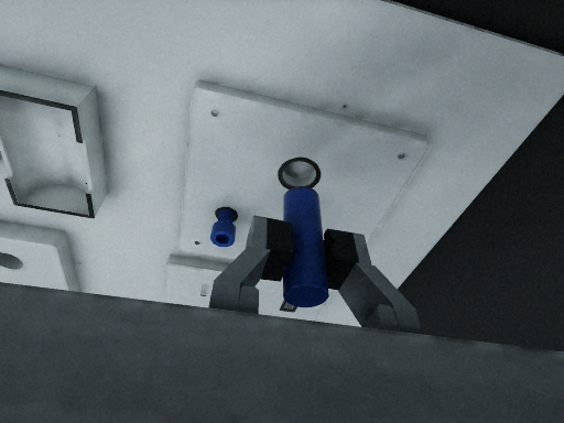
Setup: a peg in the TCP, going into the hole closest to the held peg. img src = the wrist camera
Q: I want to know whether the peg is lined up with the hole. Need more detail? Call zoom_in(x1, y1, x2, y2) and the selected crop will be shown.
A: zoom_in(150, 70, 400, 320)
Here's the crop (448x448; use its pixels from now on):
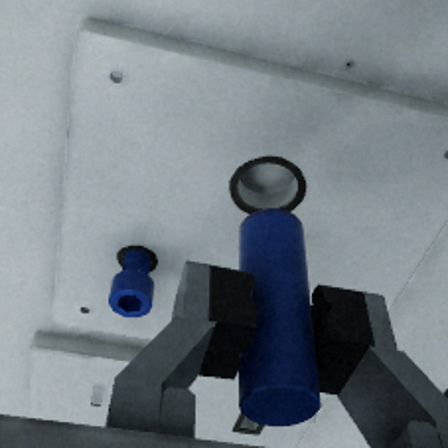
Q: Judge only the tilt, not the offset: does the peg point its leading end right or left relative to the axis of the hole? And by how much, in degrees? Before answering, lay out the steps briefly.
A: Leading end at (271, 230)
30 mm back along its center line: (275, 327)
If it were straight, that would be at (275, 323)
The difference has a component of 0.0 px right
At about 4.59 px/mm, that's 0.0 / 4.59 = 0.0 mm
Its rear end leans asin(0.0 / 30) = 0° that way
So: 0°
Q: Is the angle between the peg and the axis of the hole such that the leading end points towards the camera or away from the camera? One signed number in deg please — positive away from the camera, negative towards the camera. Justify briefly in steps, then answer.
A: If it were straight, the peg would be seen about 42° from end-on
It's seen about 45° from end-on
Its rear end leans 45 - 42 = 3° away from the camera, so its leading end points towards the camera
So: -3
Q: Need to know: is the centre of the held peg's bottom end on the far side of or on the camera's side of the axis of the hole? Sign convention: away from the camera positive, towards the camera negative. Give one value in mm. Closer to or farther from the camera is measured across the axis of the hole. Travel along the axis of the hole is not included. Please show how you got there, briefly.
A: Leading end at (271, 230), hole at (267, 188)
Gap along the axis ≈ 23.4 mm
Pushed straight in, it lands at (268, 173)
Its miss has a component of 14.1 px towards the camera
Scale that way ≈ 2.85 px/mm
Offset = 14.1 / 2.85 = 4.9 mm
So: -4.9
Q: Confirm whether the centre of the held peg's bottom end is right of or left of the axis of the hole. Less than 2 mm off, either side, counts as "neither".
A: neither
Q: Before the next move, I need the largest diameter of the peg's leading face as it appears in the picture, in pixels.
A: 65
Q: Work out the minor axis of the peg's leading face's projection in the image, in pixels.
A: 46
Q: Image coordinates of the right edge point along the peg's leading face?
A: (303, 229)
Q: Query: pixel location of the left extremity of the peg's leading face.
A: (239, 232)
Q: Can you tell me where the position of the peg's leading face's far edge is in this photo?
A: (272, 252)
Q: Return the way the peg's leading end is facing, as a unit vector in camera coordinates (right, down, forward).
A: [0.00, -0.73, 0.68]
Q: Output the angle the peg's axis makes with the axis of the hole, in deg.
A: 3
